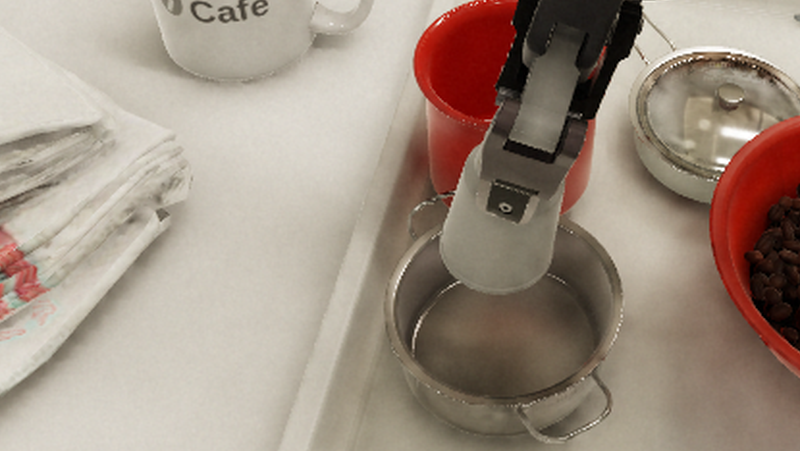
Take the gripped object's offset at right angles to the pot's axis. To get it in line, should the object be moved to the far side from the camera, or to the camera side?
To the camera side, 14.1 mm.

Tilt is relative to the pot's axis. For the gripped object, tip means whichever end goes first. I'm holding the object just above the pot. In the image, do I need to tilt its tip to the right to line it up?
Yes

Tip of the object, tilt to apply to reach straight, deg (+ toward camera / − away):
3.0°

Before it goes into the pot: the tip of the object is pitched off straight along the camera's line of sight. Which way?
Away from the lens

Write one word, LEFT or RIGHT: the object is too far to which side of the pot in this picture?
LEFT

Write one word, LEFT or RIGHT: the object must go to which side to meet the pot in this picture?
RIGHT
